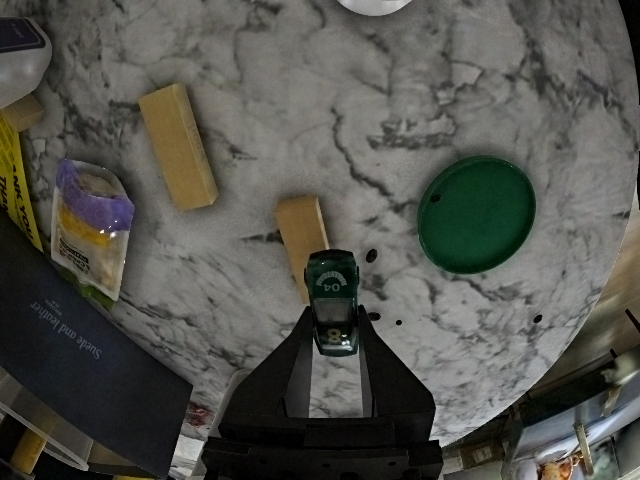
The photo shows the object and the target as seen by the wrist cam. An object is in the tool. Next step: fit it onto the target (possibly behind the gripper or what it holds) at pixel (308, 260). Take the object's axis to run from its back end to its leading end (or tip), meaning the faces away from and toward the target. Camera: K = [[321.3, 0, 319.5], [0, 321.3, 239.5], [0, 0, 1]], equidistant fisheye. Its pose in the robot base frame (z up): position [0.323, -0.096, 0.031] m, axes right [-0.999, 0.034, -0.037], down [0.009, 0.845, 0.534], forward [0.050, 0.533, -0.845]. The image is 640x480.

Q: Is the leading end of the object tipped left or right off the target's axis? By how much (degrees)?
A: right, 1°
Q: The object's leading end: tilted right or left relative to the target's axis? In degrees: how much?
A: right, 1°
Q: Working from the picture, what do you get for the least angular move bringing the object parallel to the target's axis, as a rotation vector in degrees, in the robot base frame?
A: [0, -1, 0]
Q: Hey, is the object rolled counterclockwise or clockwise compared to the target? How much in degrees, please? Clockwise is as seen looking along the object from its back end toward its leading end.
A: clockwise, 6°
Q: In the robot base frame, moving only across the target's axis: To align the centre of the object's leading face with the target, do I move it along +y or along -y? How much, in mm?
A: -y, 2.3 mm
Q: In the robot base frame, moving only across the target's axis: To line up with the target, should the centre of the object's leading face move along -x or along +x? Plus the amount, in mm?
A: +x, 16.2 mm
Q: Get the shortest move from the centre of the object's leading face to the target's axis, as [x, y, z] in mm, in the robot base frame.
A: [16.2, -2.3, 0.0]
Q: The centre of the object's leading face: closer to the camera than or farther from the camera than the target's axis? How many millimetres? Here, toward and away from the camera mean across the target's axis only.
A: farther, 1.1 mm
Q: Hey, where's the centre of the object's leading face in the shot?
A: (334, 295)
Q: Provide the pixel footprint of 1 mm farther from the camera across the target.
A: 1.3
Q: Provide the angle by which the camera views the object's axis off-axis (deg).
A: 42°
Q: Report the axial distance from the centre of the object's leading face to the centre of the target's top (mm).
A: 30.9 mm
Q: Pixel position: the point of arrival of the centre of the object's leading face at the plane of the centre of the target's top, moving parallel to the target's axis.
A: (334, 263)
